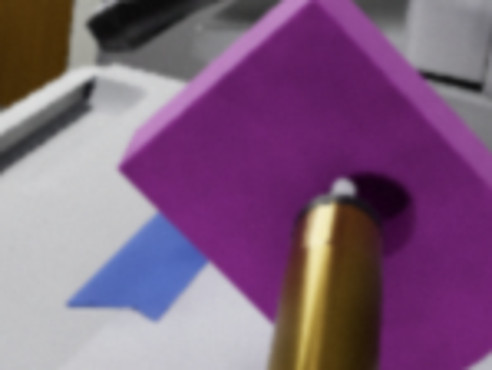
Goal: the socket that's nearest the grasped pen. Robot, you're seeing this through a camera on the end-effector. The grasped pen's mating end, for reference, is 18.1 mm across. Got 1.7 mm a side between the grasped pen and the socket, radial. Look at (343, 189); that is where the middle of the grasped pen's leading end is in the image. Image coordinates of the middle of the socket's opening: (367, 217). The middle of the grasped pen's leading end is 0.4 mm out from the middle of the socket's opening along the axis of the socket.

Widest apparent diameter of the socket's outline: 97 px
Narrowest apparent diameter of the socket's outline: 87 px
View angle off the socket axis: 25°
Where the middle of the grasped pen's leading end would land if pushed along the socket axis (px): (343, 188)

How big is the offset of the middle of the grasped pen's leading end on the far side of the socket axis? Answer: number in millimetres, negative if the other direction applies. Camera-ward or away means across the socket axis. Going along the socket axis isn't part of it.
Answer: -6.4

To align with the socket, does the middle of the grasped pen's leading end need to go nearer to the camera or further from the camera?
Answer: Further

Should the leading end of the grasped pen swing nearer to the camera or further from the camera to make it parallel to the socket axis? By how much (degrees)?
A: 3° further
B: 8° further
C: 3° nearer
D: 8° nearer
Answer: A

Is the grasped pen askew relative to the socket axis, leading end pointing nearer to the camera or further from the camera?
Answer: Nearer
